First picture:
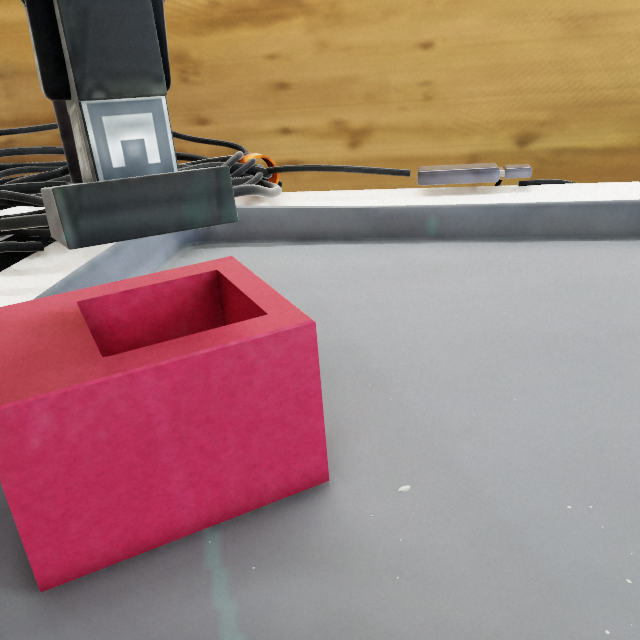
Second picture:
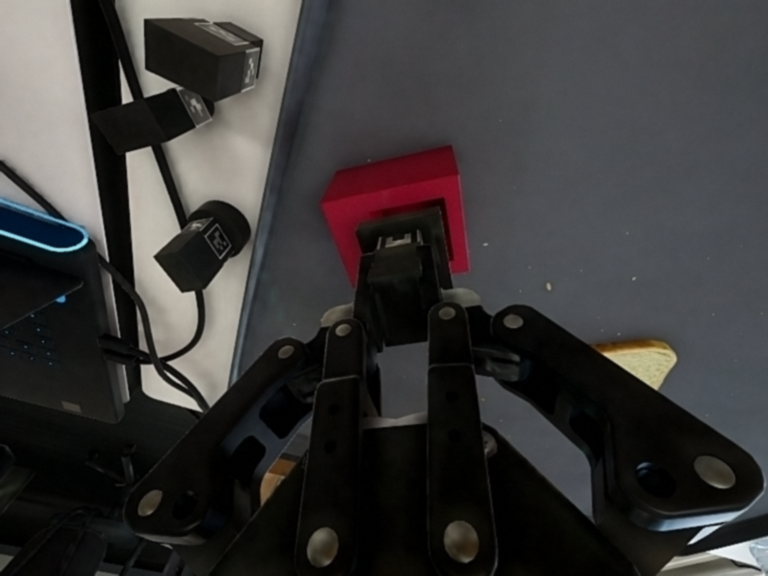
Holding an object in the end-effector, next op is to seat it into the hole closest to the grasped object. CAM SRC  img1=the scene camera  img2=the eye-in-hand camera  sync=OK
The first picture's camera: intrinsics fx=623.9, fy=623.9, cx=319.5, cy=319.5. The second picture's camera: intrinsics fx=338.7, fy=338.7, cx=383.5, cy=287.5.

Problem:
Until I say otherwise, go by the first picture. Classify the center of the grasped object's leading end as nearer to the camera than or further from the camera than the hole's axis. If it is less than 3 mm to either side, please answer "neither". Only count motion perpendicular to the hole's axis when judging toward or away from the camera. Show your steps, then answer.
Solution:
The first picture: leading end at (140, 231), hole at (166, 307)
The second picture: leading end at (406, 250), hole at (413, 237)
Let g be the gap along the axis, d the offset away from the first picture's camera, and s the offset to the right in the first picture
s ≈ -3.0 mm
In the first picture it looks 21.3 mm out along the axis: 0.93 g + 0.37 d = 21.3
In the second picture it looks 7.1 mm out along the axis: 0.51 g - 0.86 d - 0.04 s = 7.1
Solving: g = 21.1 mm, d = 4.4 mm
Answer: further

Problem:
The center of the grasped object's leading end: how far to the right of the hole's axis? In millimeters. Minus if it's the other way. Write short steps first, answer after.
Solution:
Leading end at (140, 231), hole at (166, 307)
Gap along the axis ≈ 21.2 mm
Pushed straight in, it lands at (154, 304)
Its miss has a component of 11.2 px to the left
Scale that way ≈ 3.7 px/mm
Offset = 11.2 / 3.7 = 3.0 mm
Answer: -3.0

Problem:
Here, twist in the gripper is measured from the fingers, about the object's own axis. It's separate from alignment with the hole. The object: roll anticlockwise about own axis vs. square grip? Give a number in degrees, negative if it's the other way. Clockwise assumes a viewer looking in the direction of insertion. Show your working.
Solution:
Across its leading end, its midline runs from (56, 244) to (215, 219)
Square in the fingers, that would run from (56, 244) to (216, 219)
So it's rolled about 1° anticlockwise
Answer: 1

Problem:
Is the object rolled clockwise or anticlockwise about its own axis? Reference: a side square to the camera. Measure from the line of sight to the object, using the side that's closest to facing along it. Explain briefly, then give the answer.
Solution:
Across its leading end, its midline runs from (56, 244) to (215, 219)
Square to the camera, that would run from (56, 243) to (218, 220)
So it's rolled about 9° anticlockwise
Answer: anticlockwise

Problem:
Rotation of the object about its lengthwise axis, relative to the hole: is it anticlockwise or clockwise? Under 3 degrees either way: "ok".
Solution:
ok

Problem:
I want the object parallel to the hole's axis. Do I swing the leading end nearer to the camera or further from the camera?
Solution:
further

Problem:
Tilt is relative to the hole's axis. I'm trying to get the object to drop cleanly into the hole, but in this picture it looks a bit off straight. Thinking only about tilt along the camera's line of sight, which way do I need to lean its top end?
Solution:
Toward the camera
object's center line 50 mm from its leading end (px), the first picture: (101, 29)
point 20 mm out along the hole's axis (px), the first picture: (153, 238)
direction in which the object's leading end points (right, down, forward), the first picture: [0.12, 0.96, 0.26]
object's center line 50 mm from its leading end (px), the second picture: (403, 298)
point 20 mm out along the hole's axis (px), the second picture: (412, 256)
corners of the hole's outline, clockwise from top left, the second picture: (368, 211), (444, 196), (454, 260), (386, 271)
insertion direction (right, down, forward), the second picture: [0.08, -0.63, 0.77]
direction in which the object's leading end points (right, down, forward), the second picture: [0.08, -0.49, 0.87]
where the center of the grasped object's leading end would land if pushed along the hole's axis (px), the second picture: (407, 230)
